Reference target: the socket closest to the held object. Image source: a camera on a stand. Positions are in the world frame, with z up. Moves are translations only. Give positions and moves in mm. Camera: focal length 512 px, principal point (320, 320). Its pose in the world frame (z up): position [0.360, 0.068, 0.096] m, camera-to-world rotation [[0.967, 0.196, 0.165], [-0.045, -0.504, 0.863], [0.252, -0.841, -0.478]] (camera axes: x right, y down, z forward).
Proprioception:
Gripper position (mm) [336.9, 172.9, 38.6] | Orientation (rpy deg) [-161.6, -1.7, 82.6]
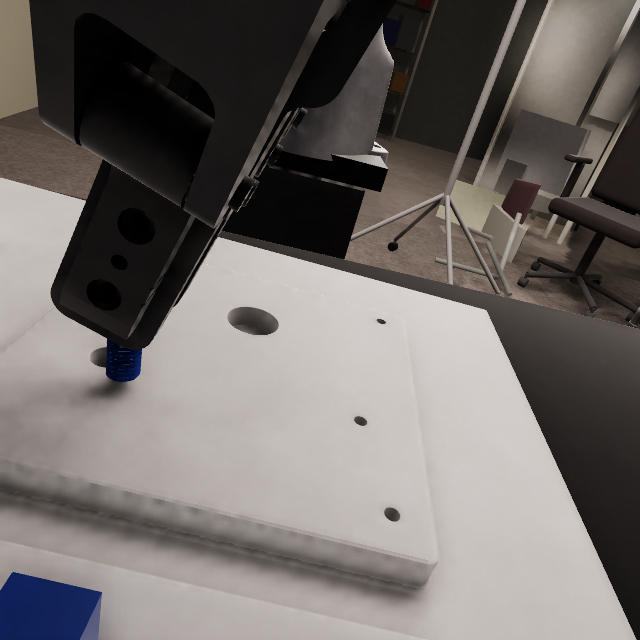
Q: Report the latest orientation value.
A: [-161.6, -1.7, 82.6]
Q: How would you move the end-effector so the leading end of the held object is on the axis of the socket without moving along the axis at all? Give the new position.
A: [330.5, 182.6, 38.6]
